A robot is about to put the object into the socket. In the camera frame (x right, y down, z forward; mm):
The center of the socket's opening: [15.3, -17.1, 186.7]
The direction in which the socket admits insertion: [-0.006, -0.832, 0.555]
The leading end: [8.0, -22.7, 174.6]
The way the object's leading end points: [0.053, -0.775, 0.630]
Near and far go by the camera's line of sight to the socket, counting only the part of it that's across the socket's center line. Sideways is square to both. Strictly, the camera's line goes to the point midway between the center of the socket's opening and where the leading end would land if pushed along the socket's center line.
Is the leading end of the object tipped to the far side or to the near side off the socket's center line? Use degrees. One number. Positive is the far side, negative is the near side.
6

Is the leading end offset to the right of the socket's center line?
no

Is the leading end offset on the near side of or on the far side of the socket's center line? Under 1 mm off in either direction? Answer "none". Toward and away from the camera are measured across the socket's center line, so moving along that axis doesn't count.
near side

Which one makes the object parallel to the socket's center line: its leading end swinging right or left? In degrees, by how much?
left, 3 degrees
